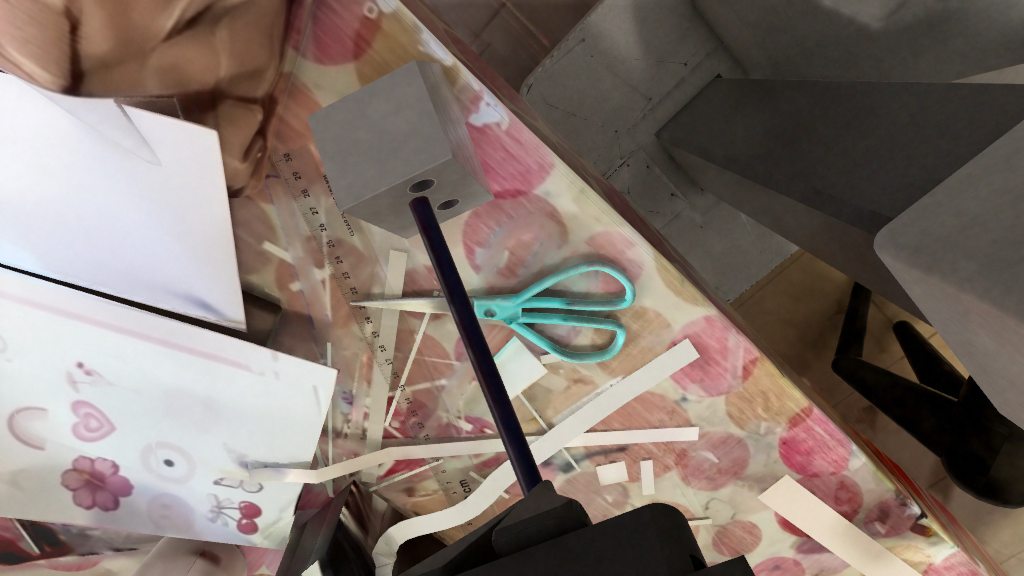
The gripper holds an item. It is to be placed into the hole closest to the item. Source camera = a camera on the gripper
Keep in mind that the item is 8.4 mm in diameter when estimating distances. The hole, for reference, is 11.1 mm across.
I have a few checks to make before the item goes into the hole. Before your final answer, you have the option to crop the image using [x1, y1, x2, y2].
[370, 150, 490, 270]
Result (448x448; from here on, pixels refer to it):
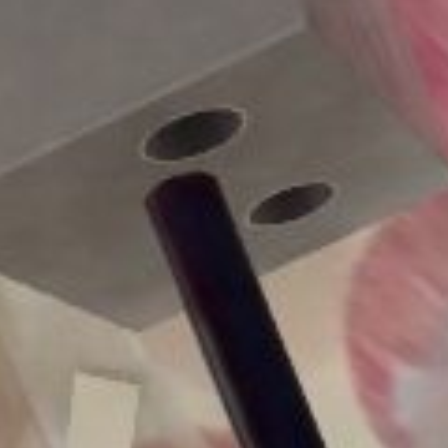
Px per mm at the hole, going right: 9.5
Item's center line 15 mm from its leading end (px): x=230, y=316
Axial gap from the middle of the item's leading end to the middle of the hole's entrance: 5.8 mm

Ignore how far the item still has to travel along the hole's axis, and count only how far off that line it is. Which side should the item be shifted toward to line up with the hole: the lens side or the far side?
the far side

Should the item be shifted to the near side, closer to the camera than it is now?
No
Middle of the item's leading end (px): x=178, y=189

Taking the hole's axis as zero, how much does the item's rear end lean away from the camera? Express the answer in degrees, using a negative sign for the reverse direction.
-1
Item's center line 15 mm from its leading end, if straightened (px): x=227, y=318
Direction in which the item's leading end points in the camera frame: [-0.38, -0.90, 0.18]
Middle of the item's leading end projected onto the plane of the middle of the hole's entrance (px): x=160, y=139

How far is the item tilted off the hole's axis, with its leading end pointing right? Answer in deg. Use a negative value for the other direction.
-1
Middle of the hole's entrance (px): x=193, y=135
